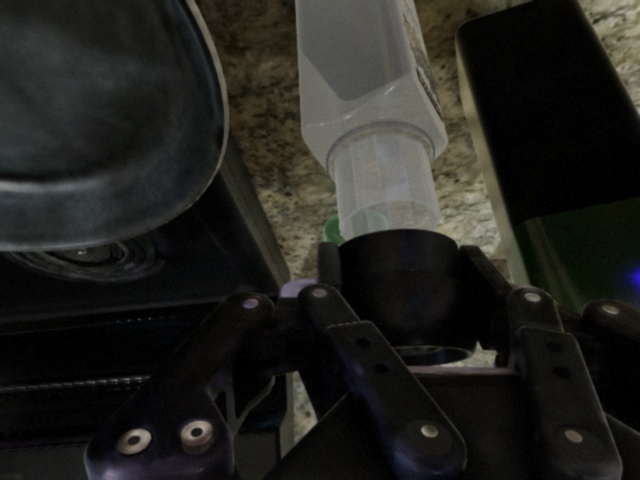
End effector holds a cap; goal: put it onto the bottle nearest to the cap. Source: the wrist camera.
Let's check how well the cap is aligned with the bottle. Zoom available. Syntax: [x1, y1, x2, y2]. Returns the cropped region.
[280, 150, 590, 460]
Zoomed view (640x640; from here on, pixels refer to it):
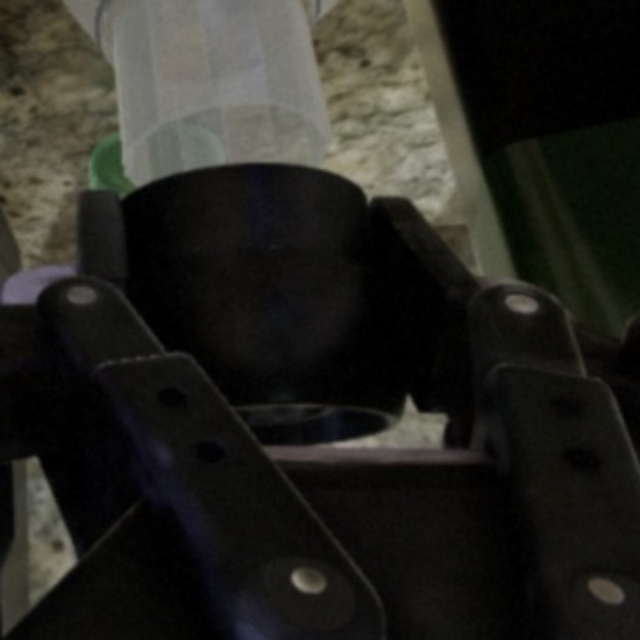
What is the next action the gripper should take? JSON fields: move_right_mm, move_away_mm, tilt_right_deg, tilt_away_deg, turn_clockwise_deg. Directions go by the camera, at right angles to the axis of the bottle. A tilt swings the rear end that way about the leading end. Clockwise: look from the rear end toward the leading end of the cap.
{"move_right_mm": -0.4, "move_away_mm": 4.9, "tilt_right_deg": 3, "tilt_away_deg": -4, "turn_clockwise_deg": 0}
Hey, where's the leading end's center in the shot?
(236, 215)
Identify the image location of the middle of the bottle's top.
(225, 157)
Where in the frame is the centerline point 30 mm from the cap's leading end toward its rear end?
(249, 376)
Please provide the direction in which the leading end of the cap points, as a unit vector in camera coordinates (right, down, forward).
[-0.01, -0.91, 0.40]
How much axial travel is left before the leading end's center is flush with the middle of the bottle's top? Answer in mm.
15.3 mm
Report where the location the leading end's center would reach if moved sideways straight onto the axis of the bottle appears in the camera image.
(236, 227)
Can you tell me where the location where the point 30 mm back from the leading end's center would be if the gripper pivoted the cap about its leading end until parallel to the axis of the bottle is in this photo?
(259, 372)
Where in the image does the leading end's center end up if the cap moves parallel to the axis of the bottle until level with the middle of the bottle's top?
(225, 145)
